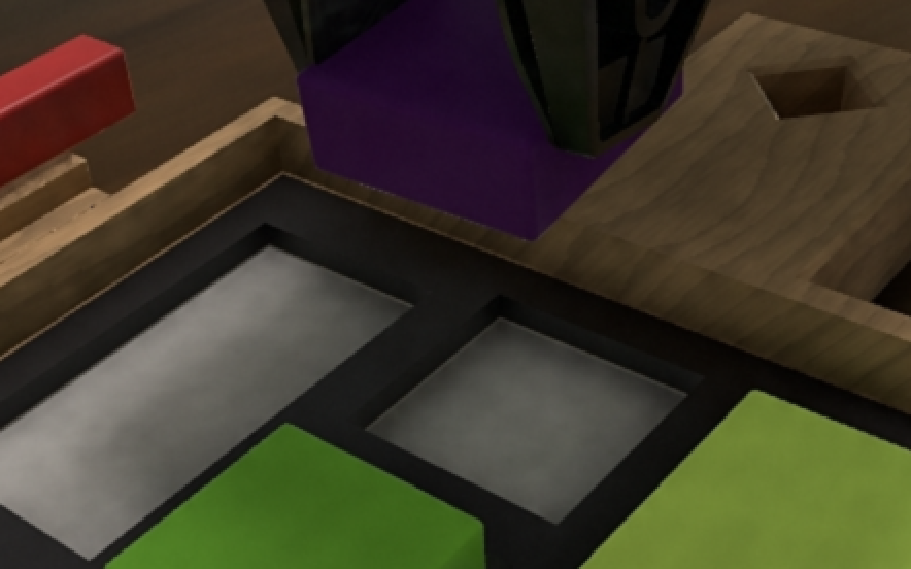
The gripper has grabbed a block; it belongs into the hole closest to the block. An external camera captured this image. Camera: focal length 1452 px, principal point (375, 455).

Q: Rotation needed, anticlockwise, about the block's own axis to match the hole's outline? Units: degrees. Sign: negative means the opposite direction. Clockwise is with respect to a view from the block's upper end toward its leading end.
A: -1

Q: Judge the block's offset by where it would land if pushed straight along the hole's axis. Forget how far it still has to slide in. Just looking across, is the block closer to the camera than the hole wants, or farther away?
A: farther away

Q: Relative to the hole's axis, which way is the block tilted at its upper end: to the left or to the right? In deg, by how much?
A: left, 4°

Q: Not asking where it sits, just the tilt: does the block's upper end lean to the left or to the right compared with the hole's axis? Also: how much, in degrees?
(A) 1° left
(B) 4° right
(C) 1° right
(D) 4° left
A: D

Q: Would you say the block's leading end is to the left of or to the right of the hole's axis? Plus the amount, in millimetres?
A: left, 2 mm

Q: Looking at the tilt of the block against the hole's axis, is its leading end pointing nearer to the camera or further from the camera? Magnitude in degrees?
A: further, 4°

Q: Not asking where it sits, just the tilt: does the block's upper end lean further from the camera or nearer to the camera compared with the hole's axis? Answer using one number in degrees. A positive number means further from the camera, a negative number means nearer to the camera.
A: -4
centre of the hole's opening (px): (525, 398)
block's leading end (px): (498, 133)
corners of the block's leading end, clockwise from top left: (312, 171), (469, 39), (686, 96), (534, 247)
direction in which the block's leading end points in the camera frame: [0.16, 0.69, 0.71]
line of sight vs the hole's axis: 50°
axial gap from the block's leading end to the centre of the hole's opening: 33 mm
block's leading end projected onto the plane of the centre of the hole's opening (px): (507, 387)
